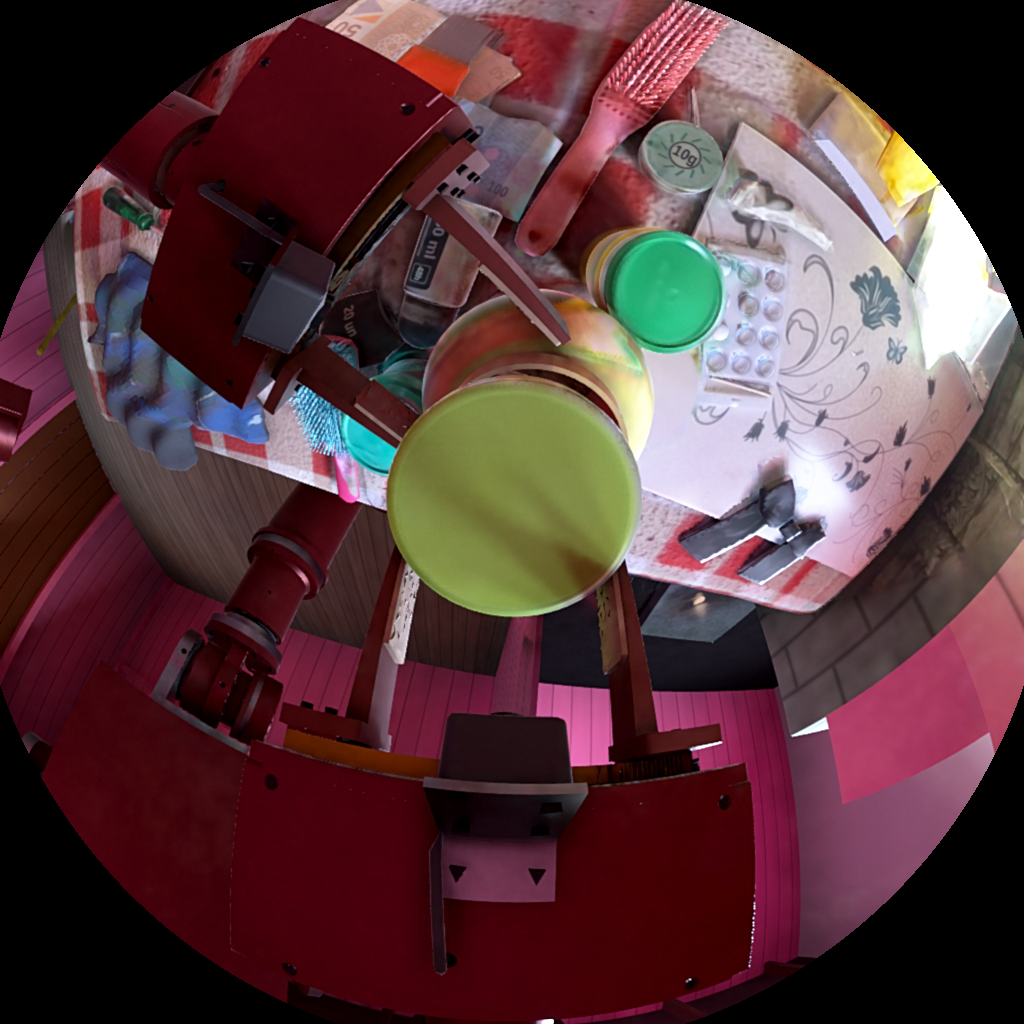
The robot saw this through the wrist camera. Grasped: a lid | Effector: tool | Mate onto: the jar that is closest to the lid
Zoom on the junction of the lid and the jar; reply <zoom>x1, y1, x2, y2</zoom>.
<zoom>420, 300, 810, 690</zoom>
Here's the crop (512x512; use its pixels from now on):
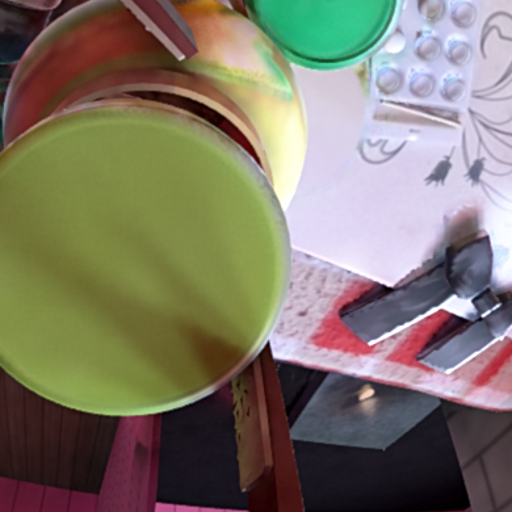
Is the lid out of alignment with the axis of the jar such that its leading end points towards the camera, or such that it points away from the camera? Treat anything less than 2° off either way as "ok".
away
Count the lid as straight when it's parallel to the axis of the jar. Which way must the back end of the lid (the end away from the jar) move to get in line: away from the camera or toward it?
Away from the camera
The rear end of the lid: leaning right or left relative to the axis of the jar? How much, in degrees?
right, 4°
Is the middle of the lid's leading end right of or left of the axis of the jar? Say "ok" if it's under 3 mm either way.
left
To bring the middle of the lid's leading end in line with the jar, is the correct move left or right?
right
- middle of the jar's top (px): (147, 205)
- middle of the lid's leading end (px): (123, 257)
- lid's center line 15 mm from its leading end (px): (123, 281)
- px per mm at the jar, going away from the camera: 2.7
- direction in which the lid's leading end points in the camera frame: [0.01, -0.41, 0.91]
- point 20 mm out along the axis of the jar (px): (143, 244)
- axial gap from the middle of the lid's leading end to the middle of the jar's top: 25.0 mm
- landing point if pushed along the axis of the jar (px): (131, 207)
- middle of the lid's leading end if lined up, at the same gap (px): (142, 255)
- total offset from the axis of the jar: 5.1 mm
